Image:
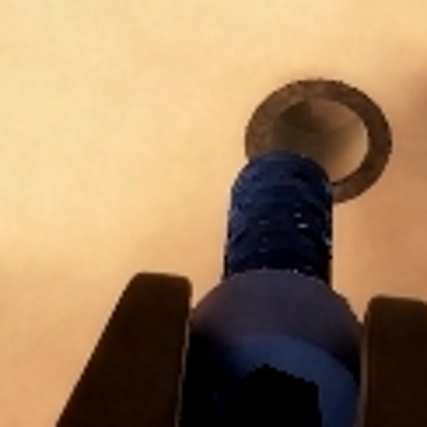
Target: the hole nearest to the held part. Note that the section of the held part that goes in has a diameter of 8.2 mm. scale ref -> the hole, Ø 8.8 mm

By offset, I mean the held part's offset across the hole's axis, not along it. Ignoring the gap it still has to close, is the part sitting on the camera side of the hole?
Yes

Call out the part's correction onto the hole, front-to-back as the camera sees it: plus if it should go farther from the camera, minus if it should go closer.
+2.0 mm

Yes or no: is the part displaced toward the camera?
Yes

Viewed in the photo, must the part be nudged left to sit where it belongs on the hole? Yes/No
No

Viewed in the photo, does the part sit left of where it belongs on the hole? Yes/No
Yes

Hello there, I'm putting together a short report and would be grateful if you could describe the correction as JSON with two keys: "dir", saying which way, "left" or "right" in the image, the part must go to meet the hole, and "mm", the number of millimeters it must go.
{"dir": "right", "mm": 2.9}
